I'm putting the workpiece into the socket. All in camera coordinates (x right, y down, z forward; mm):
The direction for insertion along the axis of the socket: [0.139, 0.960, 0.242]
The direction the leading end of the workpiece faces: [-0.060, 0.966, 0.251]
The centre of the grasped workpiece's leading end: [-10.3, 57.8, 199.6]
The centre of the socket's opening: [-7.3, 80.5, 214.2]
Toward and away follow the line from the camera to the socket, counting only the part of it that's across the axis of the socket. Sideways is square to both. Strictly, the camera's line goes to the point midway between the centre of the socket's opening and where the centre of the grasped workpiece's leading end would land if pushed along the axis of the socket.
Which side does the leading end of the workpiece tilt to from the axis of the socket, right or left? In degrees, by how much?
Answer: Left, 11 deg

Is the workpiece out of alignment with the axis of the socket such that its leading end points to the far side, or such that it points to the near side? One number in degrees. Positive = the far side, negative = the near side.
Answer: 2

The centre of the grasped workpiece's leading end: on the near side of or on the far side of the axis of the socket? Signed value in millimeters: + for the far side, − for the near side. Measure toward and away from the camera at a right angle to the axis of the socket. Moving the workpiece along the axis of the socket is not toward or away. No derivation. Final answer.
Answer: -9
